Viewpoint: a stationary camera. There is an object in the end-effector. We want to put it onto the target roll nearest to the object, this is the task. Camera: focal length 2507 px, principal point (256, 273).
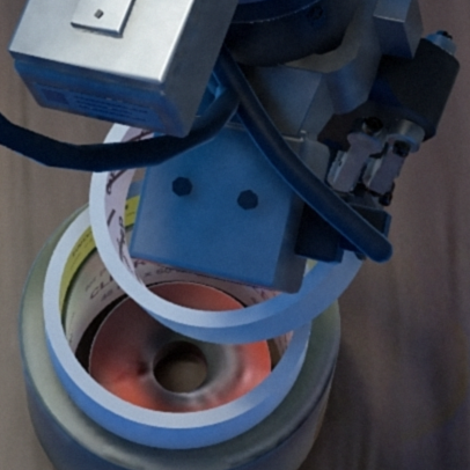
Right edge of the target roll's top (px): (314, 308)
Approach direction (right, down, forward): [-0.04, 0.36, 0.93]
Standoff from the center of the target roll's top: 22.2 mm
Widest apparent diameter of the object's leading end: 278 px
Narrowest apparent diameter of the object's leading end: 254 px
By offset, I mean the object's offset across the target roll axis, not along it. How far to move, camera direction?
26.3 mm toward the camera.
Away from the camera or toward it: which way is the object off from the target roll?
away
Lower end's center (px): (241, 209)
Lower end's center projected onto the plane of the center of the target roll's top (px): (239, 233)
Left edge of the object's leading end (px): (109, 211)
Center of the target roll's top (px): (178, 299)
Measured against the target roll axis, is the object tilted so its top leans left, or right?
Left
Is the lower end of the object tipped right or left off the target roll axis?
Right
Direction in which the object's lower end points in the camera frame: [0.25, 0.28, 0.93]
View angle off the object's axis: 23 degrees
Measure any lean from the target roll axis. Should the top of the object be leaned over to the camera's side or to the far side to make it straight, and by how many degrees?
To the far side, 5 degrees.
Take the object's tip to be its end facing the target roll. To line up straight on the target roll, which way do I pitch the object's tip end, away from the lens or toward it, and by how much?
Toward the lens, 5°
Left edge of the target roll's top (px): (42, 289)
